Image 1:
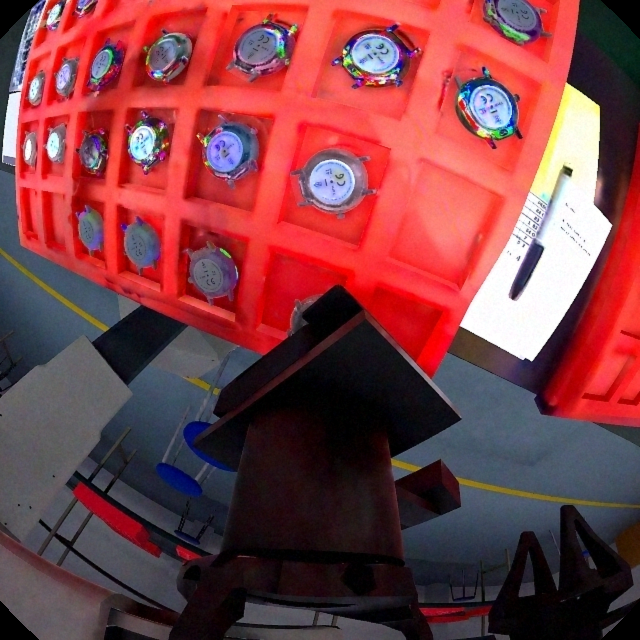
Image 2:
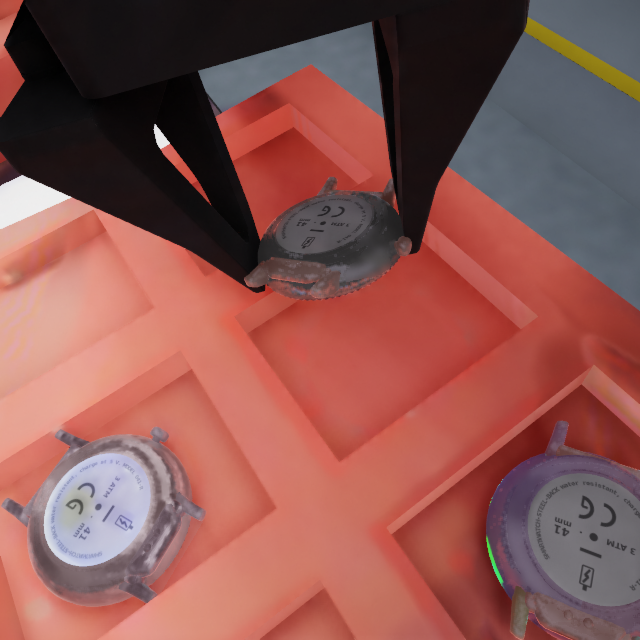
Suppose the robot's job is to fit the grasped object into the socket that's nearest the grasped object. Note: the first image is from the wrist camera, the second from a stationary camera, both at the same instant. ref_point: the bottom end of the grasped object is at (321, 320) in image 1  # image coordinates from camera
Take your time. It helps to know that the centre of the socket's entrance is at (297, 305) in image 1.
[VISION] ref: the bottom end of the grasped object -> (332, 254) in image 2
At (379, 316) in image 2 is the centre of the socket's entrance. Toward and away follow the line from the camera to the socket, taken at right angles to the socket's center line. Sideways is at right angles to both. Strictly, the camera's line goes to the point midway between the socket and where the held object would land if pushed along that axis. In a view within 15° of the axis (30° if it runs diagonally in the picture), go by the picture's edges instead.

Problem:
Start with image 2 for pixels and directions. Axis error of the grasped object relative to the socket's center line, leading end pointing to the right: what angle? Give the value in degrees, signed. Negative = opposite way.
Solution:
7.2
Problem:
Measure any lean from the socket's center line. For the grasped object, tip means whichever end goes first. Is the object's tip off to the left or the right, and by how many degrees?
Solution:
The right, 7.2°
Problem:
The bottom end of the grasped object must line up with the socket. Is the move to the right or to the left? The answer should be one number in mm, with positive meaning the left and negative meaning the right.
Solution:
-11.2
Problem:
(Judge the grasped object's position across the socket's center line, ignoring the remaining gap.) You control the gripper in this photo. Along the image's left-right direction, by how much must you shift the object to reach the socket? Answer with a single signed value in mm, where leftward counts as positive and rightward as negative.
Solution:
-11.2 mm
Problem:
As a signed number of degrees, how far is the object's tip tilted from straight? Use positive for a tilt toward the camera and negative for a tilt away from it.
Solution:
+14.8°
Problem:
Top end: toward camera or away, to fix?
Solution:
toward
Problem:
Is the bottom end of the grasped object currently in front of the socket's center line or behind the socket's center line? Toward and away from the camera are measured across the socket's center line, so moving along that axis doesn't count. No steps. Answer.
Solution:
behind
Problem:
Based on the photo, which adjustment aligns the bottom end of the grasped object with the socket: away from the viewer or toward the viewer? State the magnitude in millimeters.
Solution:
16.6 mm toward
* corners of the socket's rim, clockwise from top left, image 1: (271, 249), (349, 275), (321, 354), (255, 330)
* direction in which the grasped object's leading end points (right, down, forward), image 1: [-0.07, -0.57, 0.82]
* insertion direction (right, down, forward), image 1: [0.20, -0.48, 0.86]
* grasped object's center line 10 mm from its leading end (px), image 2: (324, 225)
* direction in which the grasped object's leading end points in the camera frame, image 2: [0.26, 0.71, 0.66]
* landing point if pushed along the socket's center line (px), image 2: (336, 275)
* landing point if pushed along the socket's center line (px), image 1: (324, 313)
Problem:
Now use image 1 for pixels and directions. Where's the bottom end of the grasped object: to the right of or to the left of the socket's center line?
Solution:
right
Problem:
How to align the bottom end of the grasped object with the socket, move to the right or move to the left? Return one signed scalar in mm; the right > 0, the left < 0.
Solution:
-19.6
